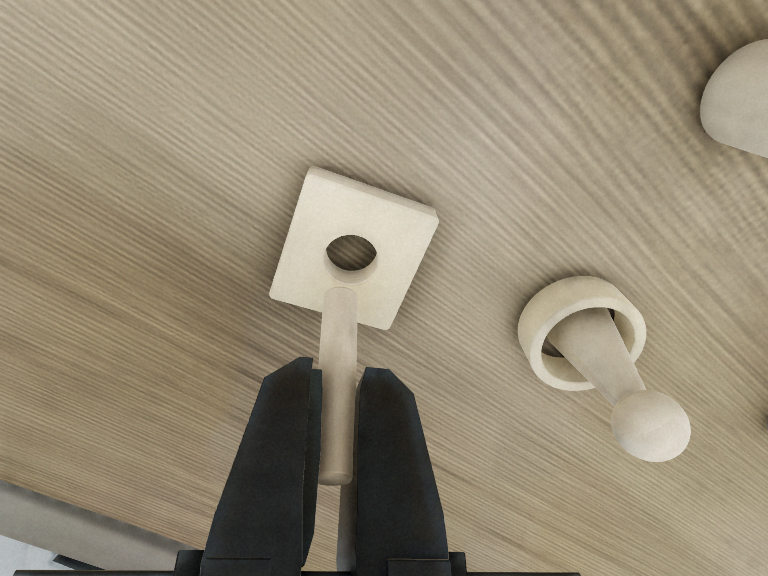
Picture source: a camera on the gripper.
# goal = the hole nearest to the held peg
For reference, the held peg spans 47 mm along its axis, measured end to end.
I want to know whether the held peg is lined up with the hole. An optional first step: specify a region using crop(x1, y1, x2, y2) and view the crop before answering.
crop(210, 190, 490, 470)
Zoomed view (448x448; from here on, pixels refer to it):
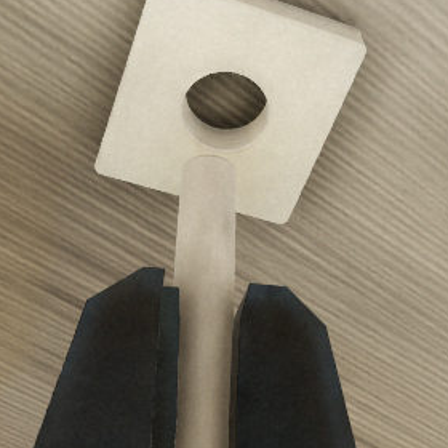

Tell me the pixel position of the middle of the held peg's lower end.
(209, 168)

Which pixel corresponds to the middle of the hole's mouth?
(225, 113)

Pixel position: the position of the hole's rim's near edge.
(228, 72)

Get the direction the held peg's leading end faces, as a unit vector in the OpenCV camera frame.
[-0.02, -0.80, 0.60]

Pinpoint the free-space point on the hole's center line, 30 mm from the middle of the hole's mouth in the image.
(220, 191)

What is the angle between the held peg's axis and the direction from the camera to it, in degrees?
53.9 degrees

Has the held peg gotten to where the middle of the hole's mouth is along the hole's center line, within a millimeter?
no

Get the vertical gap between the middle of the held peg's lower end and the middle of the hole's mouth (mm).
29.8 mm

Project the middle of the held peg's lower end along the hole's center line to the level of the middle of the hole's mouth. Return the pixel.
(216, 93)

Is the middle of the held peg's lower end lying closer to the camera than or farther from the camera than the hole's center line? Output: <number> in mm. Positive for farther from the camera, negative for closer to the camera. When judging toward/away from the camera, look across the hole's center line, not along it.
-4.1

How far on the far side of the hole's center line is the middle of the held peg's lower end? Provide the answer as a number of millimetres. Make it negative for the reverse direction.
-4.1

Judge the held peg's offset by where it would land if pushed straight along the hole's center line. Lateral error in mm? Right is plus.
-2.2 mm

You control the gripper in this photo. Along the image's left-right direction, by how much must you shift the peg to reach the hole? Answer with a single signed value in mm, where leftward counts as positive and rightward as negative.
-2.2 mm

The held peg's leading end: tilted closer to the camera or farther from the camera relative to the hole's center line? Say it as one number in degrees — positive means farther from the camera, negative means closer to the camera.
-23.7

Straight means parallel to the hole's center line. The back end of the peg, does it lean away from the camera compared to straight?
Yes
